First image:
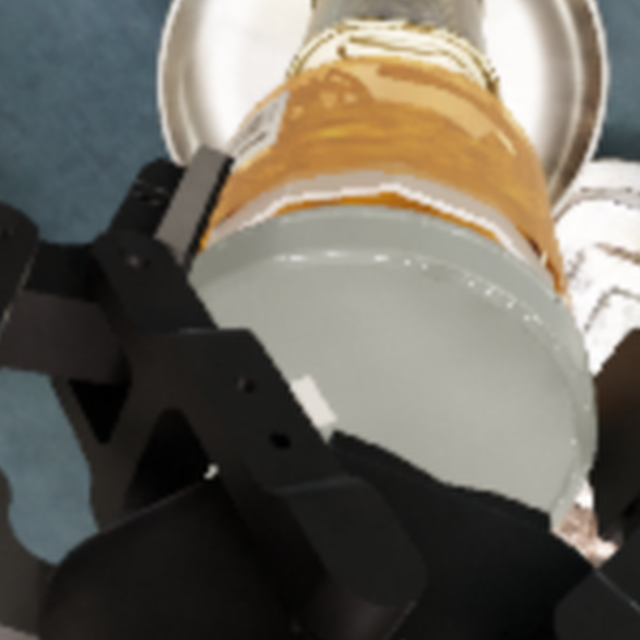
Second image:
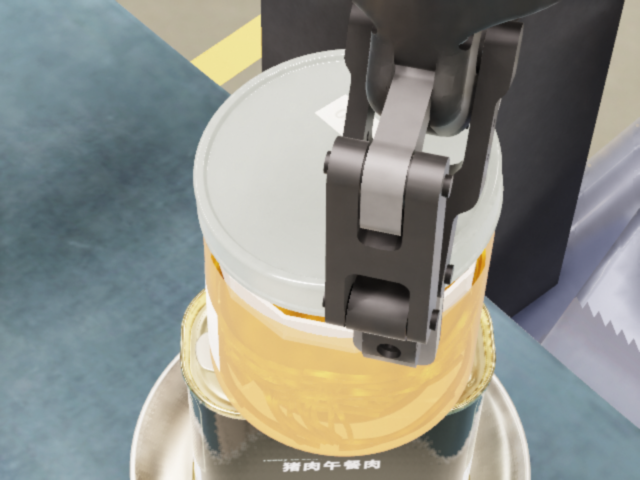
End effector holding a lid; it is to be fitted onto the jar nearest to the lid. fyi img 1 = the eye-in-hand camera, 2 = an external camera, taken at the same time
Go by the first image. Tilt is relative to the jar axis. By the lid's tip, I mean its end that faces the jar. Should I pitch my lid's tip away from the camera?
Yes.
